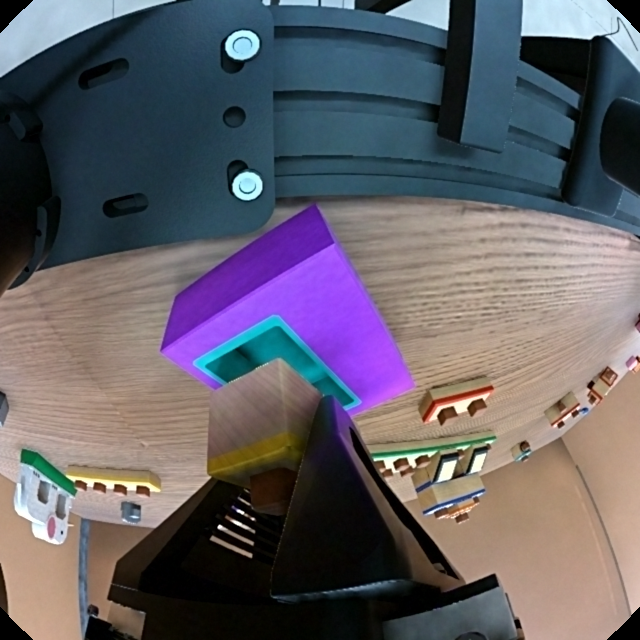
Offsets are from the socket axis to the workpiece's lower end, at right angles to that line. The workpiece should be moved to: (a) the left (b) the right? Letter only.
a
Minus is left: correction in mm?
-1 mm
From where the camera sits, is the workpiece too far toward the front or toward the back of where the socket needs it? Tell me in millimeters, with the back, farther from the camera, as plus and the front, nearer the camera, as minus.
-2 mm
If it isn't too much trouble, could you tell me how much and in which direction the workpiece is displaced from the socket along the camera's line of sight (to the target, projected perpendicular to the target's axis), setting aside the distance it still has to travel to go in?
2 mm toward the camera
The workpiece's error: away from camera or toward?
Toward the camera.
